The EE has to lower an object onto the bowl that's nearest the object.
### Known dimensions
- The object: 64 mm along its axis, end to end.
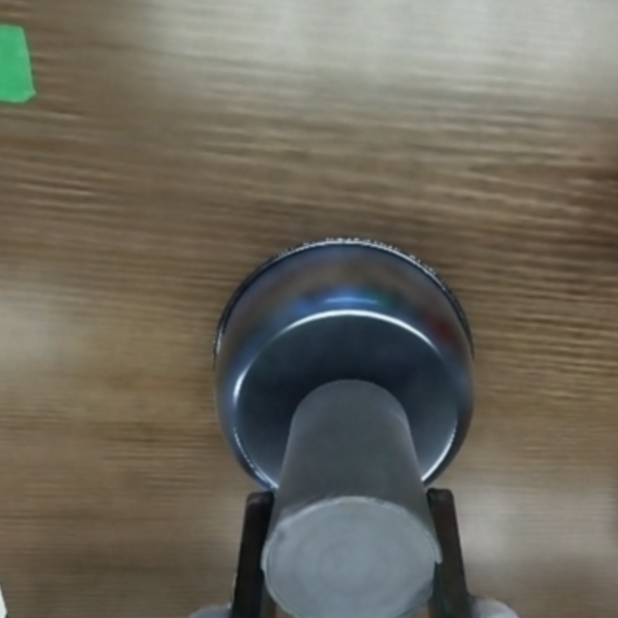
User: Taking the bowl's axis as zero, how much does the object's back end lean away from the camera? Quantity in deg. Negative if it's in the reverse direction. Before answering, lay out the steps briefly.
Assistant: If it were straight, the object would be seen about 30° from end-on
It's seen about 30° from end-on
Its back end leans 30 - 30 = 0°
Answer: 0

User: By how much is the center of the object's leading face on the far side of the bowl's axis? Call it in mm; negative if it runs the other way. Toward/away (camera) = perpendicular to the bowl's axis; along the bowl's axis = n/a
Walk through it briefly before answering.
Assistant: Leading end at [350, 432], bowl at [348, 421]
Gap along the axis ≈ 2.3 mm
Pushed straight on, it lands at [349, 429]
Its miss has a component of 8.5 px away from the camera
Scale that way ≈ 2.4 px/mm
Offset = 8.5 / 2.4 = 3.5 mm
Answer: 3.5

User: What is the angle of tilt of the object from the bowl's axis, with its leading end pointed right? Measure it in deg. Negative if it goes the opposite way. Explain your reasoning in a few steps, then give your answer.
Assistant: Leading end at [350, 432]
50 mm back along its center line: [351, 529]
If it were straight, that would be at [356, 528]
The difference has a component of 4.7 px left
At about 3.81 px/mm, that's 4.7 / 3.81 = 1.2 mm
Its back end leans asin(1.2 / 50) = 1° that way, so its leading end points right
Answer: 1
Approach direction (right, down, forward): [-0.06, -0.39, 0.92]
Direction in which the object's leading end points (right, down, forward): [-0.03, -0.39, 0.92]
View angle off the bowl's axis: 29 degrees
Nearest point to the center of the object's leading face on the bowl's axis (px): [348, 424]
